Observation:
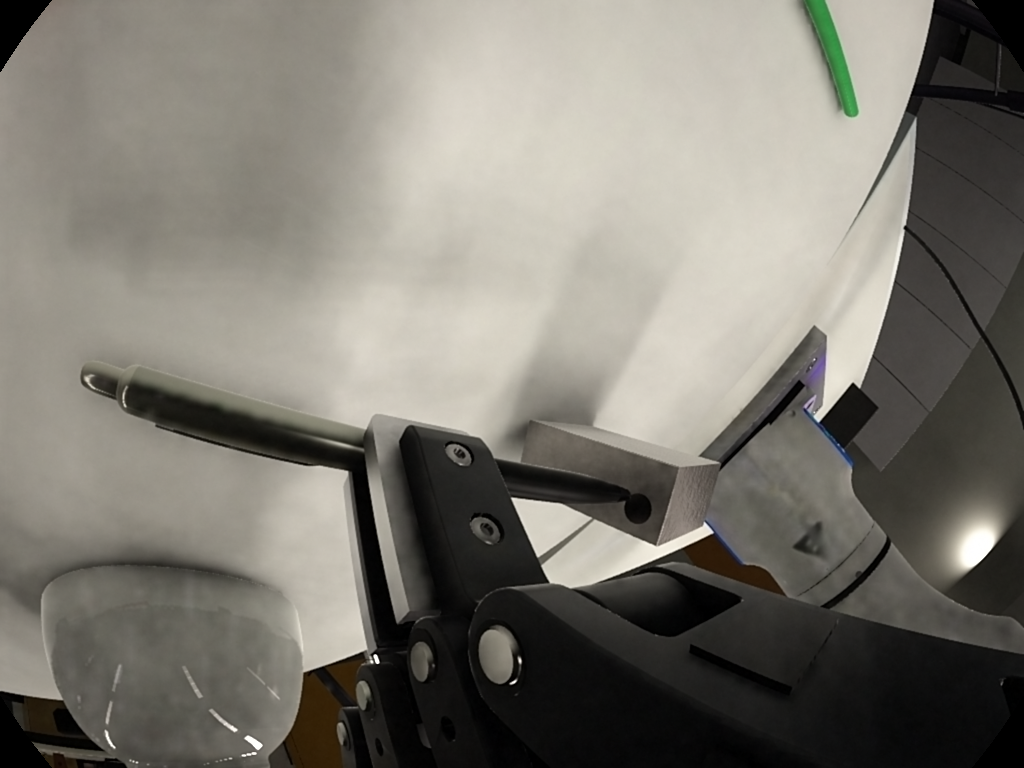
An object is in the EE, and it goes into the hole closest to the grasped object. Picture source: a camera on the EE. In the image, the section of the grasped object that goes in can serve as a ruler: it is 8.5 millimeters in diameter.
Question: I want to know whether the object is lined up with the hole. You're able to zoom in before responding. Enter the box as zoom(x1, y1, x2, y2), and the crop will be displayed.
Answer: zoom(550, 410, 680, 540)
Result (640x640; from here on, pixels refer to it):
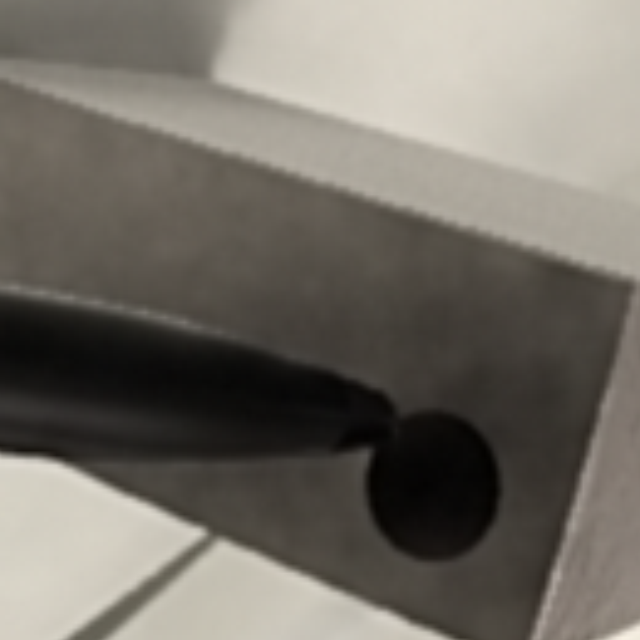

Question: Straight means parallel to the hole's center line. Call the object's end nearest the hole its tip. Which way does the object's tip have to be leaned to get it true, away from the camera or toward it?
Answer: Away

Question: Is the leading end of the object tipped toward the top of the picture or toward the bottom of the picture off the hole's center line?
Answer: Down

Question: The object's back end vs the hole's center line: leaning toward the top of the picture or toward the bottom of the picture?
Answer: Up

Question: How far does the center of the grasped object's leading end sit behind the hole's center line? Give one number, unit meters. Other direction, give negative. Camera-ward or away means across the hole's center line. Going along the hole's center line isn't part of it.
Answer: 0.002

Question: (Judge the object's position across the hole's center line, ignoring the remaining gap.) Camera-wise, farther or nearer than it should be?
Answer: Farther

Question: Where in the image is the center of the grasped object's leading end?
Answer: (376, 420)

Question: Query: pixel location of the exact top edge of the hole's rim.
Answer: (418, 410)

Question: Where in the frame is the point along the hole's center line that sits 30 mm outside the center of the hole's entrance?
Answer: (140, 547)

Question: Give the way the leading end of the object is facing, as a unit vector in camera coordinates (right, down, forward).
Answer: [0.80, 0.26, 0.54]

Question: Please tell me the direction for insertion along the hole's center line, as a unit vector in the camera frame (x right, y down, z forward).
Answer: [0.72, 0.14, 0.68]

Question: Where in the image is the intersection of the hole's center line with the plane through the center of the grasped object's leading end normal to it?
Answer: (411, 491)

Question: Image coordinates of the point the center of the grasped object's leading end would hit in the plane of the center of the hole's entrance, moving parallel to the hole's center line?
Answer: (397, 416)

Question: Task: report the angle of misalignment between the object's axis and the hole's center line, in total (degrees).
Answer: 12
